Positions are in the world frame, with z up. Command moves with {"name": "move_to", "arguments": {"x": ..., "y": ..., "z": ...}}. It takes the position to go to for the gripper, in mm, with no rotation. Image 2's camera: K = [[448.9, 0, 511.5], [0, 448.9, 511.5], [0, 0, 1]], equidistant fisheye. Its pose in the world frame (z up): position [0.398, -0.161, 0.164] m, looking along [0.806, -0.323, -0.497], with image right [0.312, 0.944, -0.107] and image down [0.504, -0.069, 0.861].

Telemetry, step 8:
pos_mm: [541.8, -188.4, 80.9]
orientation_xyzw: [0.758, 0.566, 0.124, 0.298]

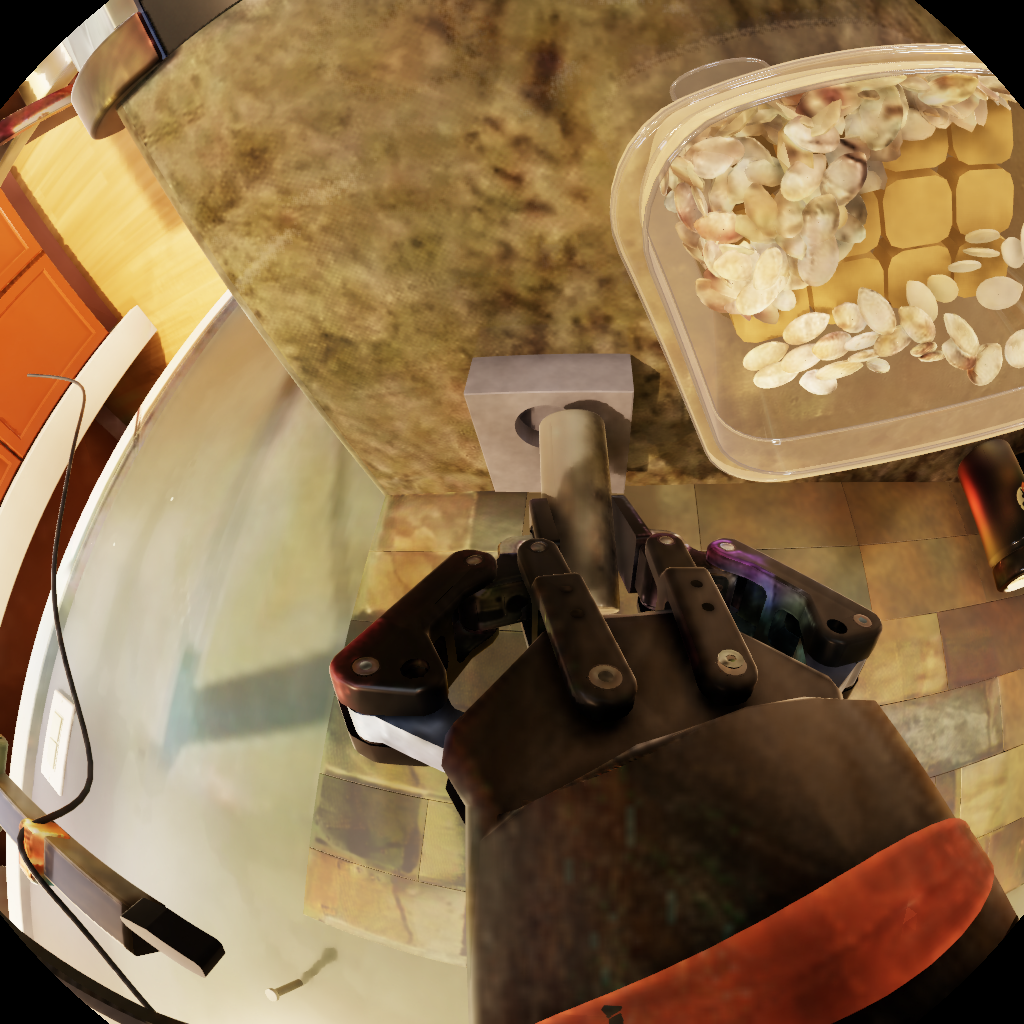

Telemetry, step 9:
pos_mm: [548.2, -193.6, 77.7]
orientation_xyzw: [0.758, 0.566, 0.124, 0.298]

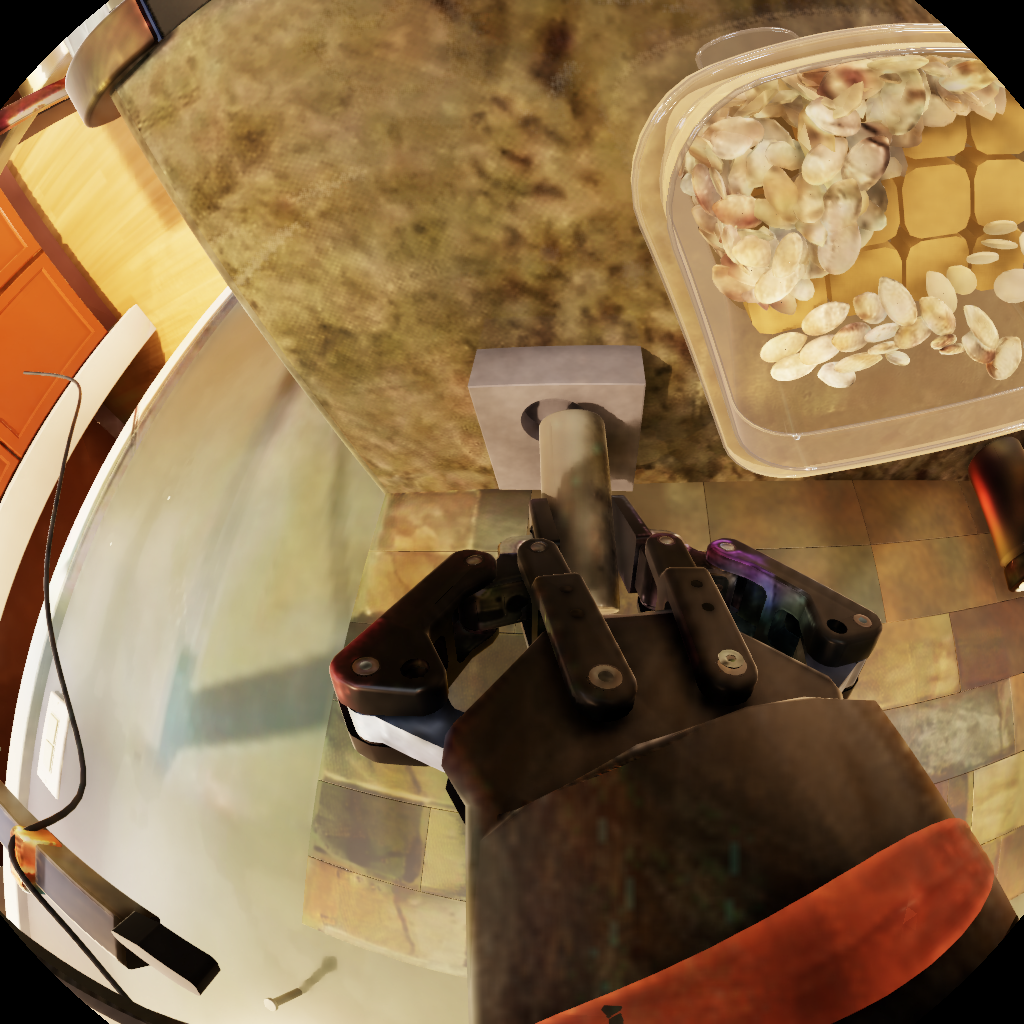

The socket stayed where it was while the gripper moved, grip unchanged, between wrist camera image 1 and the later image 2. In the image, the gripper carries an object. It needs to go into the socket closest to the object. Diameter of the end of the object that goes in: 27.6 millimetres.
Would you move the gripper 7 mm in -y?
{"name": "move_to", "arguments": {"x": 548.2, "y": -200.6, "z": 77.7}}
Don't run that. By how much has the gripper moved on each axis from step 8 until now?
[6.4, -5.2, -3.2]
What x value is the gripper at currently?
548.2
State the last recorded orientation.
[0.758, 0.566, 0.124, 0.298]
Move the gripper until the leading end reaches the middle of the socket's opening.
{"name": "move_to", "arguments": {"x": 550.0, "y": -201.1, "z": 73.4}}
